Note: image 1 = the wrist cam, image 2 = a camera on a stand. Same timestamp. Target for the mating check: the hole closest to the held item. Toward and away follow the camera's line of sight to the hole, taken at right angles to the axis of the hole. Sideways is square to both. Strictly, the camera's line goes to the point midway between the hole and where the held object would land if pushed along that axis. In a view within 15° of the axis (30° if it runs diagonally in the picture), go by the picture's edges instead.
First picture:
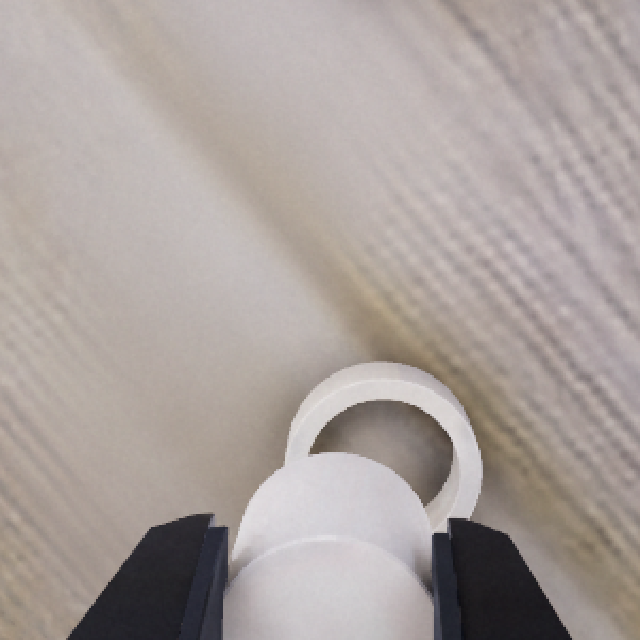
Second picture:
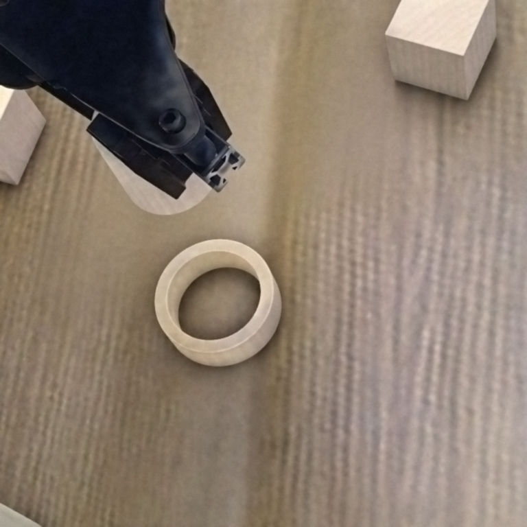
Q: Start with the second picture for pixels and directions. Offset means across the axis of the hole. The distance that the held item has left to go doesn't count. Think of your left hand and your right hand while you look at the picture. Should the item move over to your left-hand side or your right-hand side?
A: It should move over to the left-hand side.
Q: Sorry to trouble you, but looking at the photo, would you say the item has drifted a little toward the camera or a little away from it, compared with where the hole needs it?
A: away
